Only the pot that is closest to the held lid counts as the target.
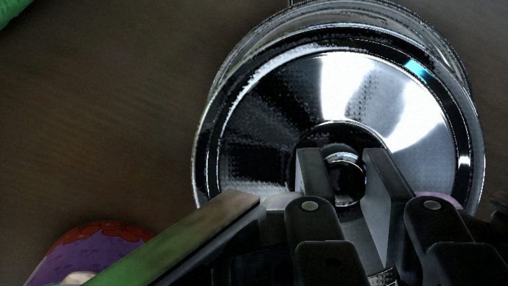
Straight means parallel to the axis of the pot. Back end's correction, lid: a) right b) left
a

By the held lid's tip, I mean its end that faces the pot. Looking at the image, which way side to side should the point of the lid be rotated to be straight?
Left

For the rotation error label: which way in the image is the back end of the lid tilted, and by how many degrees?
Left, 3°

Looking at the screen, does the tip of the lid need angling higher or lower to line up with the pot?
Higher

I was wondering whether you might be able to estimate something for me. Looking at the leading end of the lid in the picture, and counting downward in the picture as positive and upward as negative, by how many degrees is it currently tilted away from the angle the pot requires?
+4°

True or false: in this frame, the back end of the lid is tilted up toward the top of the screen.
True

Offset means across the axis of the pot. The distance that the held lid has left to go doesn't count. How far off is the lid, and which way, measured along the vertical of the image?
8 mm toward the bottom

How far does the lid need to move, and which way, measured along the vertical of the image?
8 mm toward the top

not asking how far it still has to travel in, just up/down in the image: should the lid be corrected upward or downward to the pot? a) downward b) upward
b

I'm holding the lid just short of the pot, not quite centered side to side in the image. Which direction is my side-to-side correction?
Rightward.
